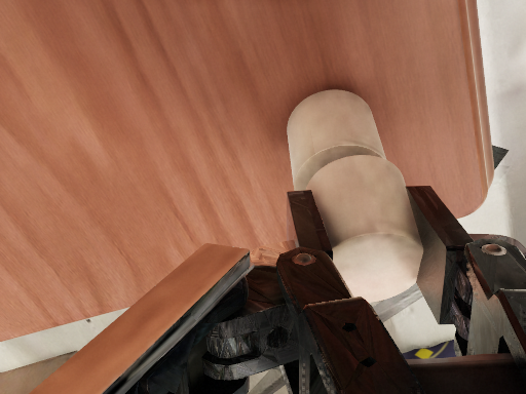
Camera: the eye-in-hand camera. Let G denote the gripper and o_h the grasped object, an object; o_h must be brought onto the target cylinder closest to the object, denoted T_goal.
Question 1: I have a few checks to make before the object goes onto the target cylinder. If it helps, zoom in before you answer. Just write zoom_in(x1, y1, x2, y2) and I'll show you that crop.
zoom_in(270, 110, 470, 310)
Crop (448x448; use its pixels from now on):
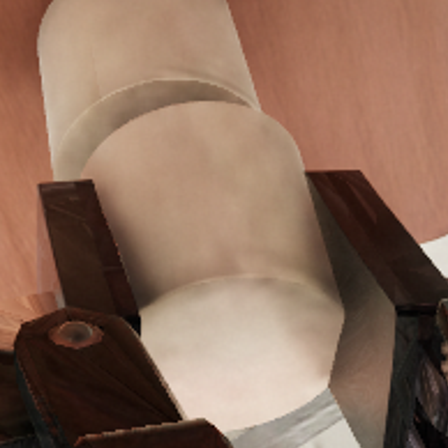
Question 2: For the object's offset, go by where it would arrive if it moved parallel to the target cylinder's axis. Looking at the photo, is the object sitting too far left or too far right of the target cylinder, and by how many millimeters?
Too far right, 2.8 mm
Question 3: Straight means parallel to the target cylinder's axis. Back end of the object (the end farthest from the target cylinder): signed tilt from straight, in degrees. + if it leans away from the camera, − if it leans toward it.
3.5°
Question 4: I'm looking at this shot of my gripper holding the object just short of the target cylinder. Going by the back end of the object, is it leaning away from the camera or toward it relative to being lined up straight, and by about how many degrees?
Away from the camera, 3.5°
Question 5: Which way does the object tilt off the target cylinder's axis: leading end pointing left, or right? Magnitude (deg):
right, 0.8°
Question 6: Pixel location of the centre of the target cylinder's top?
(162, 166)
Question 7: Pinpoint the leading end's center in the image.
(188, 183)
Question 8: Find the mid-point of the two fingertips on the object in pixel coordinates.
(194, 245)
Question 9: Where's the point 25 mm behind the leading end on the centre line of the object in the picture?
(223, 332)
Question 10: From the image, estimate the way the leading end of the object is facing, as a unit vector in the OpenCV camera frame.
[-0.06, -0.70, 0.71]
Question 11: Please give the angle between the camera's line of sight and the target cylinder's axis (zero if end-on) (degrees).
41.2°
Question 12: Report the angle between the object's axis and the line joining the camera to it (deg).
45.6°
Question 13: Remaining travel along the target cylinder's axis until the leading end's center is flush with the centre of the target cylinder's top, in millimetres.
4.3 mm
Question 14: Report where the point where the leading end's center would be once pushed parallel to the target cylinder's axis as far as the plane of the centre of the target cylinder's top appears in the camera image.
(183, 162)
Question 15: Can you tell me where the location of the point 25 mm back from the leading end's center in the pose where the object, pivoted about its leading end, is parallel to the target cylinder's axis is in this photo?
(224, 323)
